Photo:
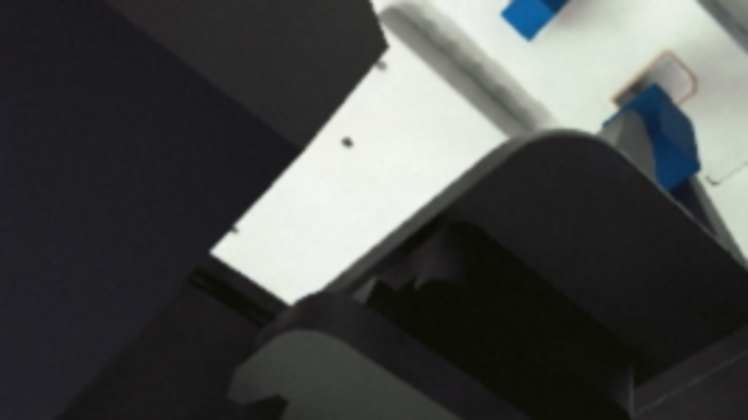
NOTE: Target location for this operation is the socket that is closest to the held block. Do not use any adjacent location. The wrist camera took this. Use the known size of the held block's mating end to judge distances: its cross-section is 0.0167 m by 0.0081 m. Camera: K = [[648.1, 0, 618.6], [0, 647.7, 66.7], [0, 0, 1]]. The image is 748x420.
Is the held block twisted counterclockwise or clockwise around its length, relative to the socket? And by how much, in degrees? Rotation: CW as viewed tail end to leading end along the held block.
clockwise, 3 deg
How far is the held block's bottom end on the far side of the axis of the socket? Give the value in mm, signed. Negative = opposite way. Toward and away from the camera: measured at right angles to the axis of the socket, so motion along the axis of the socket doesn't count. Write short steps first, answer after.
Leading end at (639, 113), socket at (655, 93)
Gap along the axis ≈ 14.0 mm
Pushed straight in, it lands at (648, 87)
Its miss has a component of 4.3 px closer to the camera
Scale that way ≈ 3.5 px/mm
Offset = 4.3 / 3.5 = 1.2 mm
=> -1.2
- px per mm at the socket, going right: 4.0
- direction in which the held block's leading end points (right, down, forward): [0.02, -0.45, 0.89]
